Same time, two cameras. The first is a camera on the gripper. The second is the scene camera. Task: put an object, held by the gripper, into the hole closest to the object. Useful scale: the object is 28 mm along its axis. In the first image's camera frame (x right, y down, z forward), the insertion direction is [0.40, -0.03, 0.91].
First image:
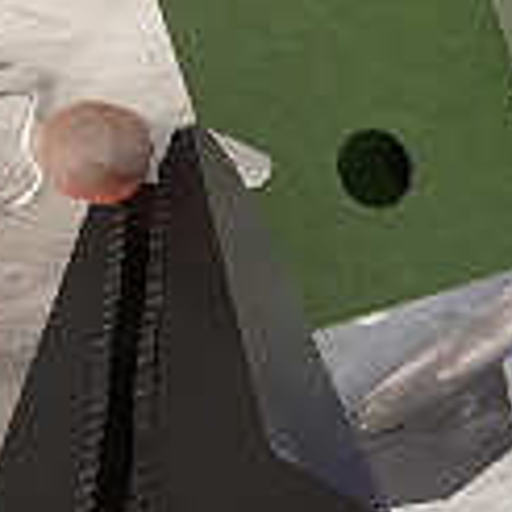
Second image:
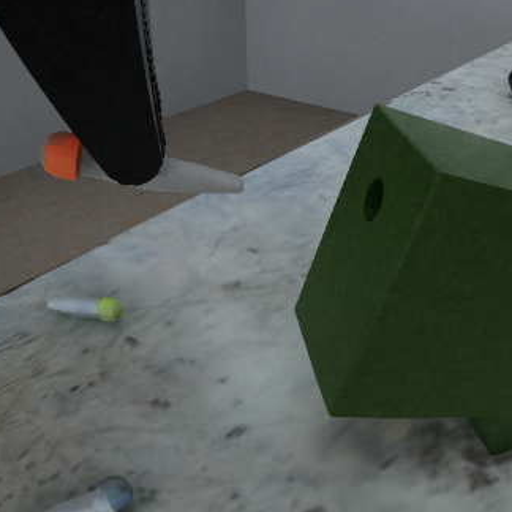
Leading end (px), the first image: (255, 171)
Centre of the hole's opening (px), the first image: (374, 168)
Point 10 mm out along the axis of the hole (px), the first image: (339, 172)
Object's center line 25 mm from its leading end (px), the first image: (91, 142)
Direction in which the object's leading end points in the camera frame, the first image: [0.45, 0.06, 0.89]
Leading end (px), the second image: (242, 185)
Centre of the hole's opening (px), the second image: (373, 199)
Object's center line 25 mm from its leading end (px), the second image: (60, 154)
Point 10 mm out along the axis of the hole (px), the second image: (312, 185)
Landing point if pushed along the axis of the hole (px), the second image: (376, 216)
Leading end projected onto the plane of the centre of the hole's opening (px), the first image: (336, 165)

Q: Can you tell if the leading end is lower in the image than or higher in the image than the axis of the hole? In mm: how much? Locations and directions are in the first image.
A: Higher, 0.6 mm

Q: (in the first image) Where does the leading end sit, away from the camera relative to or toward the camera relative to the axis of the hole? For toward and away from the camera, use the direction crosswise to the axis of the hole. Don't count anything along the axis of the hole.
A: Away

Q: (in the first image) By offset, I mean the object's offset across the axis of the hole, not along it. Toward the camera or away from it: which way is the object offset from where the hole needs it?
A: Away

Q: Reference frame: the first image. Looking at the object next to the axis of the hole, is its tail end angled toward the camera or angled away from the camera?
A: Away

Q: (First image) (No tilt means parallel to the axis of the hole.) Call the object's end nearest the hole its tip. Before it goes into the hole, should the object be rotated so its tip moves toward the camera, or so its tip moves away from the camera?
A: It should be rotated so its tip moves away from the camera.

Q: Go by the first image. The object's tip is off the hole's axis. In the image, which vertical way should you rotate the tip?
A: Up

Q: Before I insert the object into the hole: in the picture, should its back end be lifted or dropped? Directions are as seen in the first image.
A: Dropped
